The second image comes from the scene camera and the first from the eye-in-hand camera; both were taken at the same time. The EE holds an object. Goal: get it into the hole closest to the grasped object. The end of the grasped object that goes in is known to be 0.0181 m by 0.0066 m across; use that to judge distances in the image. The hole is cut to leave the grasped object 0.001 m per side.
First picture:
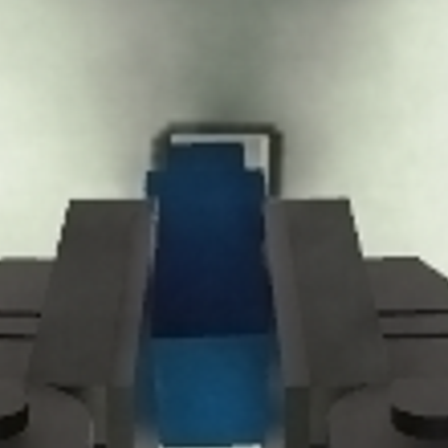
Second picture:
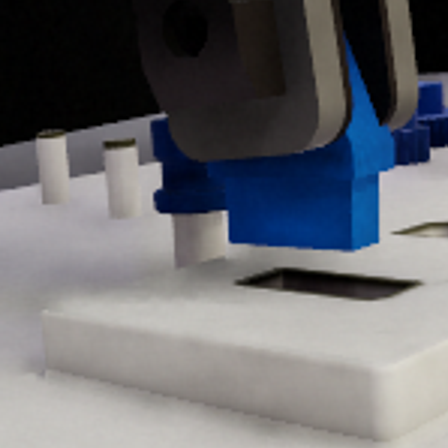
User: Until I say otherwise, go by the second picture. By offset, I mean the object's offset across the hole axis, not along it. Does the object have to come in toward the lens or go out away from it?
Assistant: in
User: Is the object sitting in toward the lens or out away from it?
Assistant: out
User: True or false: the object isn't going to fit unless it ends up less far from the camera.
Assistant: True
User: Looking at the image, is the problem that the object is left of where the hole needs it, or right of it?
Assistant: It's left of it.
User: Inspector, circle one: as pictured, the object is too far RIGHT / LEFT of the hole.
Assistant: Left
